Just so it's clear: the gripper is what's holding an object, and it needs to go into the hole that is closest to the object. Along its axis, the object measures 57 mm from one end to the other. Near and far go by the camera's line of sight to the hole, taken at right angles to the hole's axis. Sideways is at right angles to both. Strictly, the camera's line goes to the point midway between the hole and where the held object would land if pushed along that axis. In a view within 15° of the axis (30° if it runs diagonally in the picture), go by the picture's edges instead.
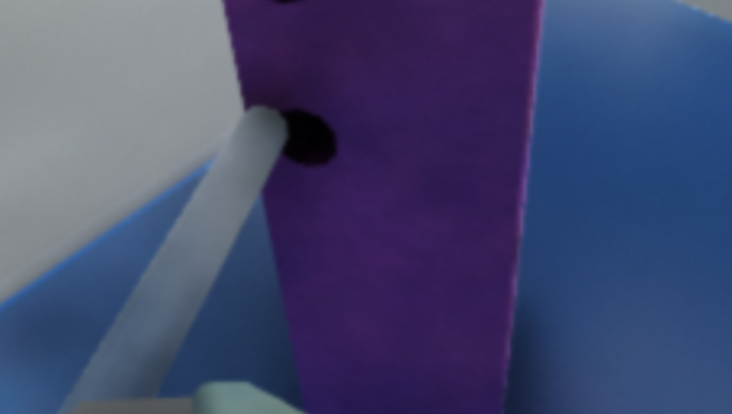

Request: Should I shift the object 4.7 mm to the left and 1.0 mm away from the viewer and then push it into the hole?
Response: Not yet. That move goes the wrong way. Move the object 4.7 mm to the right and 1.0 mm away from the viewer. Then push it straight in.
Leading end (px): (267, 121)
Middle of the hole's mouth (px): (303, 138)
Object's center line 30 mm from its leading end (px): (140, 357)
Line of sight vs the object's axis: 48°
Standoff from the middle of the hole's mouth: 1.2 mm
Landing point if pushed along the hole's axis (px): (271, 114)
